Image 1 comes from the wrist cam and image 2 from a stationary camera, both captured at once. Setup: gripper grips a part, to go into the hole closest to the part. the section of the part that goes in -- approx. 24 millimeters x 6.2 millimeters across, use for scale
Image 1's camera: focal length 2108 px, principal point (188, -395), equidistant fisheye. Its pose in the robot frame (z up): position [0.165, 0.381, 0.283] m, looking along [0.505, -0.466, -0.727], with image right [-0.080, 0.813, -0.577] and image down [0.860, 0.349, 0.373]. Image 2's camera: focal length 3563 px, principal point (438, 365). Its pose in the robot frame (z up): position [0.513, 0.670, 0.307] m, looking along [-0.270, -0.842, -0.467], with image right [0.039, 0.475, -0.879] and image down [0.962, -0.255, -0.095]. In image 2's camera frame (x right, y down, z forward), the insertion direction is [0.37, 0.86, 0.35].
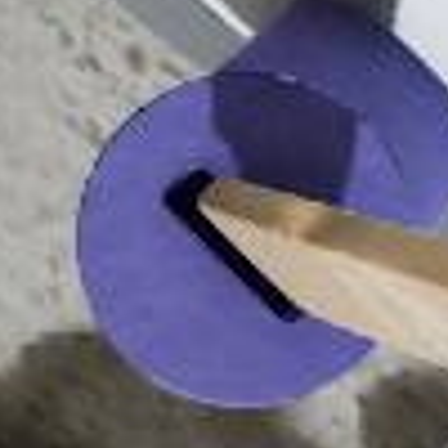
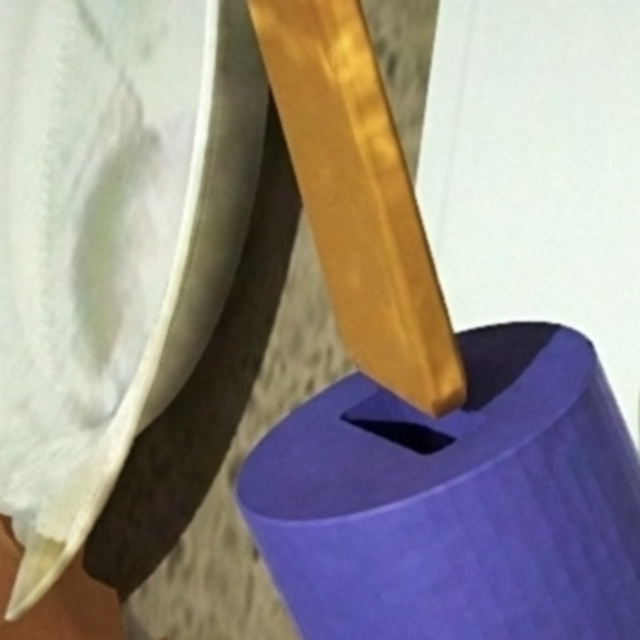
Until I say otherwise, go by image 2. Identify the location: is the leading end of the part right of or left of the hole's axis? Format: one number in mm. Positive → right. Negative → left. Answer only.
+1.4
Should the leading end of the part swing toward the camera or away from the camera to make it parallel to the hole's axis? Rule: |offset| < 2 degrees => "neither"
toward
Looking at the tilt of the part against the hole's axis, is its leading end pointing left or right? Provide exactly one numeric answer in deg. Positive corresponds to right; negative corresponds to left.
-6.7
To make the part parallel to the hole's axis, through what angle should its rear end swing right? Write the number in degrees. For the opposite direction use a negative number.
-6.7
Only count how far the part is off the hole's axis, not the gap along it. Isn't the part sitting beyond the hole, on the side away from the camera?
No
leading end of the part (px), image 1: (260, 243)
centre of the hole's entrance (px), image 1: (246, 239)
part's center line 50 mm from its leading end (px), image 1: (346, 273)
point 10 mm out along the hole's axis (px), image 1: (248, 238)
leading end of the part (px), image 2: (411, 386)
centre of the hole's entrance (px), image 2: (412, 417)
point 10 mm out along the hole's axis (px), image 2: (382, 350)
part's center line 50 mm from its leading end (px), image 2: (312, 41)
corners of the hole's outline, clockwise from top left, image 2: (334, 417), (397, 380), (493, 418), (428, 457)
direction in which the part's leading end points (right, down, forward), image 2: [0.23, 0.84, 0.49]
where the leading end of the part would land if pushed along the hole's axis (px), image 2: (424, 416)
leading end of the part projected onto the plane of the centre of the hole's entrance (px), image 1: (259, 243)
